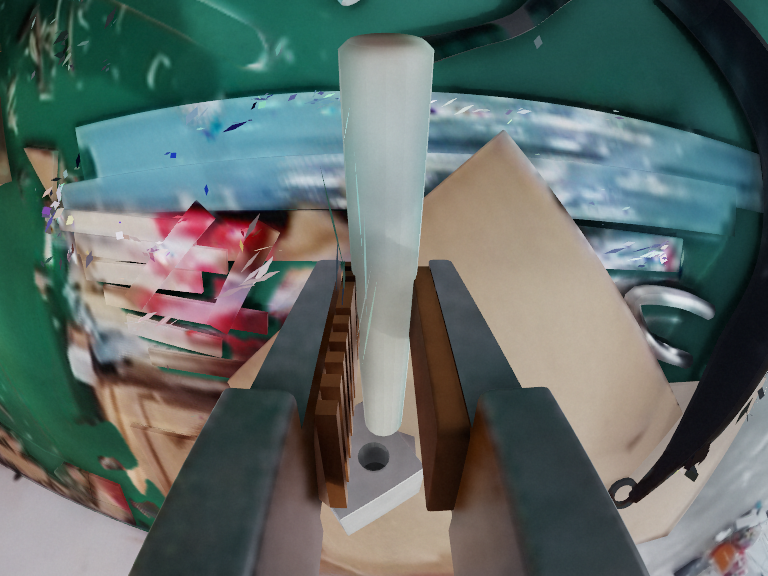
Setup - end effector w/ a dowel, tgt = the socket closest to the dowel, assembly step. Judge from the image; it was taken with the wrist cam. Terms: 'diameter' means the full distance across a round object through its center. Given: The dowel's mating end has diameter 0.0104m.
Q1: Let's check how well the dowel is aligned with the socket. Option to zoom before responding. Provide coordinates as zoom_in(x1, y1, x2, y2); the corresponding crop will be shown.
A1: zoom_in(320, 340, 490, 510)
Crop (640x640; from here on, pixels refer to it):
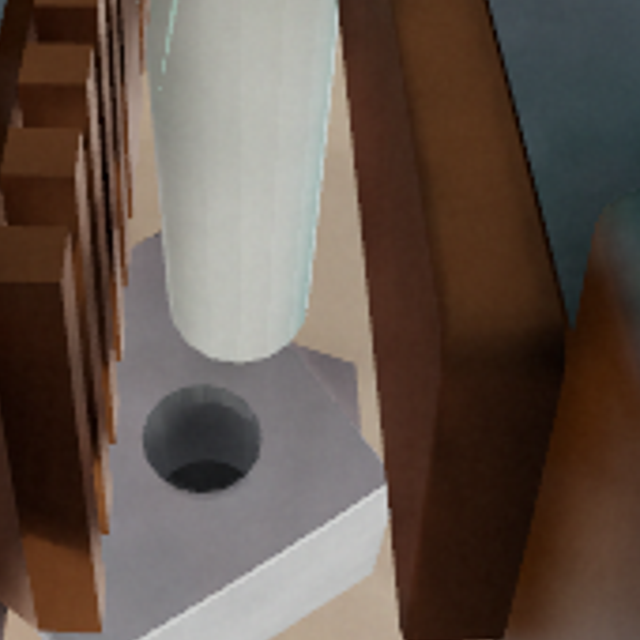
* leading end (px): [238, 303]
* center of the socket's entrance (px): [202, 438]
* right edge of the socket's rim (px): [262, 435]
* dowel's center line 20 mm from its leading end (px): [239, 185]
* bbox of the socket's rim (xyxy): [143, 385, 261, 492]
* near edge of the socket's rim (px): [203, 493]
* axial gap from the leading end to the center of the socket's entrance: 30.7 mm
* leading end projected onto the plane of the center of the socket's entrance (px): [239, 442]
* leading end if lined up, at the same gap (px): [192, 298]
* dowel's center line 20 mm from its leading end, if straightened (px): [237, 171]

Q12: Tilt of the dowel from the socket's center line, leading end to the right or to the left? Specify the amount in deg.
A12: 0°

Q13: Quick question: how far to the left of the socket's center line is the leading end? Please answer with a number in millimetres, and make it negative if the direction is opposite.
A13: -3.5

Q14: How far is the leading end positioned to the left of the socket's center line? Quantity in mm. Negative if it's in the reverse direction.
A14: -3.5

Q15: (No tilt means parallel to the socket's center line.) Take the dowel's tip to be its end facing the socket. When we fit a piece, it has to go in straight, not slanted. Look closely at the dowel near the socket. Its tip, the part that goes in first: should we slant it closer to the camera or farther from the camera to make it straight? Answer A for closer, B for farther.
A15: A

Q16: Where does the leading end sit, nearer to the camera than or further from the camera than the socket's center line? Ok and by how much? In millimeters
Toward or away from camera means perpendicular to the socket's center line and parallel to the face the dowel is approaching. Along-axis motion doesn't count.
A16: 0.6 mm nearer

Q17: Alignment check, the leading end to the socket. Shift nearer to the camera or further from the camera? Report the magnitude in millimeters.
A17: 0.6 mm further
